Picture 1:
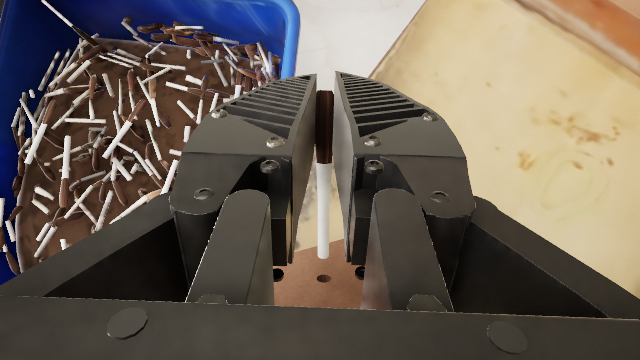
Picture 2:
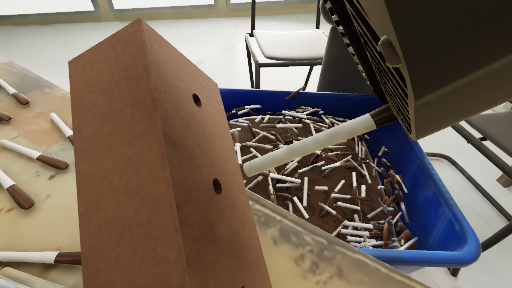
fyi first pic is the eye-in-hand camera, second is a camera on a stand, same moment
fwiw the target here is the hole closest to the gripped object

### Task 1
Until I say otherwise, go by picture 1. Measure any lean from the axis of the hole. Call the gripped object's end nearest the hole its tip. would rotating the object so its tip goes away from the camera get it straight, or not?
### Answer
no
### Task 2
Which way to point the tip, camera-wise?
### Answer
Toward the camera.
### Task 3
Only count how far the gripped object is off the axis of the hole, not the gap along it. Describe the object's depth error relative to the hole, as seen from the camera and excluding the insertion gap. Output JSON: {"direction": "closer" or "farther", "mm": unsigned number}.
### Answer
{"direction": "closer", "mm": 2.3}
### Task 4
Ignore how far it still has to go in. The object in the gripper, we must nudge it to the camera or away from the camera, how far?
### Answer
Away from the camera, 2.3 mm.
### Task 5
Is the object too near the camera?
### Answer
Yes
